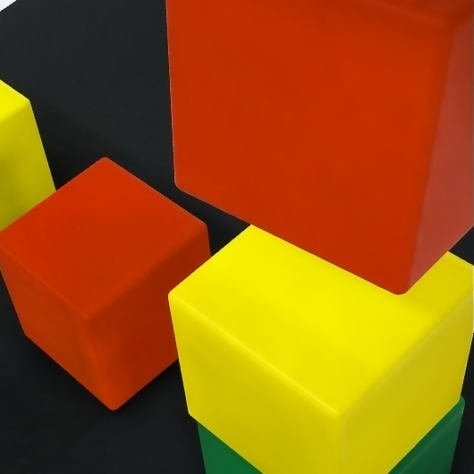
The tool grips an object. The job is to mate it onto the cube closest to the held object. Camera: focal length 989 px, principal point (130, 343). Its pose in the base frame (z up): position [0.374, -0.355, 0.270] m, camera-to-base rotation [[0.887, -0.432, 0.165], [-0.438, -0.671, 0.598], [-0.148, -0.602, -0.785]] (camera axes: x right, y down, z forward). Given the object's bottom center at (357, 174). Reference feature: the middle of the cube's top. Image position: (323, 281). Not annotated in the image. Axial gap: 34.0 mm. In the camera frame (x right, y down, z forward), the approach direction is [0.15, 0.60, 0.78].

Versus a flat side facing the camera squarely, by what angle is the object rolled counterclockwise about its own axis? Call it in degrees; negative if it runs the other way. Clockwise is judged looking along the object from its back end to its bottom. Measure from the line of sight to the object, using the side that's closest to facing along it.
-29
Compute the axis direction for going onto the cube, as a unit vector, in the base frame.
[0.00, 0.00, -1.00]
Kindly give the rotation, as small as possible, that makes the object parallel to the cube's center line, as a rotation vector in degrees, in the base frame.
[4, -7, 0]
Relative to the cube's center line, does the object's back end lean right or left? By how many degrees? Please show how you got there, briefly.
Bottom at (357, 174)
30 mm back along its center line: (374, 27)
If it were straight, that would be at (363, 40)
The difference has a component of 11.7 px right
At about 6.23 px/mm, that's 11.7 / 6.23 = 1.9 mm
Its back end leans asin(1.9 / 30) = 4° that way, so its bottom points left
Answer: right, 4°
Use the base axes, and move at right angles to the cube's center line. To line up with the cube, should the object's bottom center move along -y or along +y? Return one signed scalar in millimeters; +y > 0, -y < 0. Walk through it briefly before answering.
Move right ≈ -6.2 mm, along [0.82, -0.57, 0.00]
Move farther from the camera ≈ 2.6 mm, along [0.57, 0.82, 0.00]
y: -6.2 × -0.57 + 2.6 × 0.82 = 5.7 mm
Answer: +5.7
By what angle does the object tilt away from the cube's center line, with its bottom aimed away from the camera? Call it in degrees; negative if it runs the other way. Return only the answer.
-7
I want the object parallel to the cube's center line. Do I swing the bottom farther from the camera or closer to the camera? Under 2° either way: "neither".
farther
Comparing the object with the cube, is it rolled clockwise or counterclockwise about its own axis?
counterclockwise
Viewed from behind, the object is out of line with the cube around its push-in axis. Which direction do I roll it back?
Clockwise
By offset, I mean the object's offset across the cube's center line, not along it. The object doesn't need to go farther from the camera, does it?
Yes, it does.
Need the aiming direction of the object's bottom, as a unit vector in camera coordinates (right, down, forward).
[0.07, 0.70, 0.72]
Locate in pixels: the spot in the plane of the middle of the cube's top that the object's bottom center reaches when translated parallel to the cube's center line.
(352, 291)
